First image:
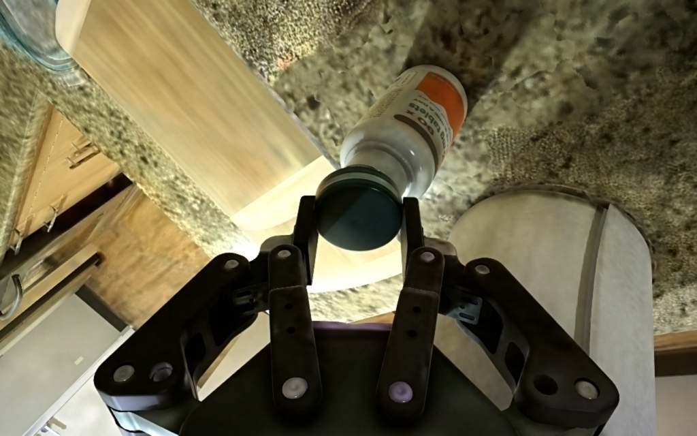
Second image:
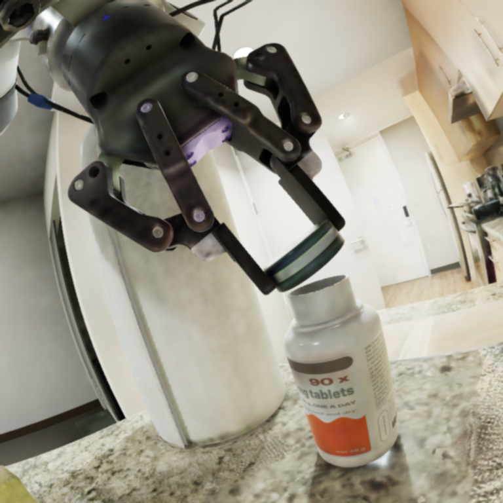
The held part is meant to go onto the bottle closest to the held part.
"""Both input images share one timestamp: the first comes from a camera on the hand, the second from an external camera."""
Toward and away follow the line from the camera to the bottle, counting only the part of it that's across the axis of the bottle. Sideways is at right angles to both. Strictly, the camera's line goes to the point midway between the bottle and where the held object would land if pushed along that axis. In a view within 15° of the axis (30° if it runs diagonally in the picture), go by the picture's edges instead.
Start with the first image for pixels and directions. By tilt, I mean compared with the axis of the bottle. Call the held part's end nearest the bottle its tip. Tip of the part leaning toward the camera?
No
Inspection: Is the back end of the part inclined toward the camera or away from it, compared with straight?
The back end is inclined 10° toward the camera.
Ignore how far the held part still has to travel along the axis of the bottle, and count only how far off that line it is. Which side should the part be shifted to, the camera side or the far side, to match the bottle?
The far side, 1.7 mm.
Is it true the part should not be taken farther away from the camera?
No
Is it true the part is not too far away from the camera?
Yes
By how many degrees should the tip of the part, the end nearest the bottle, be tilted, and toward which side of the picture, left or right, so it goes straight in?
18° to the right
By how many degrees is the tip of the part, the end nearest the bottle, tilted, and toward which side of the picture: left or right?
18° to the left
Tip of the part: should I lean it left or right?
Right.
